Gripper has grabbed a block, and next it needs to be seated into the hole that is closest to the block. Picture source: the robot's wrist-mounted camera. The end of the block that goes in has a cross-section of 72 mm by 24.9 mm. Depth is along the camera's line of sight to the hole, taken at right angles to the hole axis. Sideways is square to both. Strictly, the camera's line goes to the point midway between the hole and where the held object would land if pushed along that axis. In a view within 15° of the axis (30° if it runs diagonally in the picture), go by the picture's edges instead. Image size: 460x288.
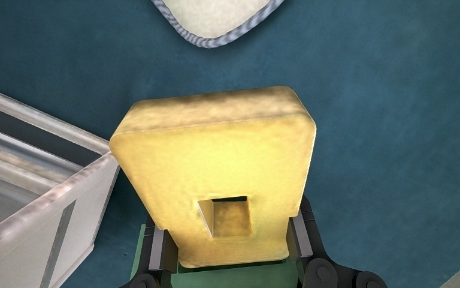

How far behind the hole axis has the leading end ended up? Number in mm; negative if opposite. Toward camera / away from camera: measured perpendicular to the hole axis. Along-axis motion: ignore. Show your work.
Leading end at (234, 246), hole at (229, 244)
Gap along the axis ≈ 4.4 mm
Pushed straight in, it lands at (235, 247)
Its miss has a component of 5.6 px toward the viewer
Scale that way ≈ 1.41 px/mm
Offset = 5.6 / 1.41 = 4.0 mm
Answer: -4.0
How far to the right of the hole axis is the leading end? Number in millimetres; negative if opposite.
2.6
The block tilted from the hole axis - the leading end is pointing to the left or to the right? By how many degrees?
8 degrees left
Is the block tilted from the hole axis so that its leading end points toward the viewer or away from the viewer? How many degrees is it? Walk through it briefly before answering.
Leading end at (234, 246)
50 mm back along its center line: (227, 206)
If it were straight, that would be at (221, 222)
The difference has a component of 10.9 px away from the viewer
At about 1.74 px/mm, that's 10.9 / 1.74 = 6.3 mm
Its rear end leans asin(6.3 / 50) = 7° that way, so its leading end points toward the viewer
Answer: 7 degrees toward
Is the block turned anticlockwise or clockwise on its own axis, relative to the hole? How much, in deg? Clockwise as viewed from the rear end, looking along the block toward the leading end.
1 degree anticlockwise
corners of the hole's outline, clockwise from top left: (181, 229), (277, 218), (287, 263), (177, 273)
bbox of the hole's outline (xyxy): [177, 218, 287, 273]
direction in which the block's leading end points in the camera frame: [0.09, 0.77, 0.64]
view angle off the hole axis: 16 degrees
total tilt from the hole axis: 11 degrees
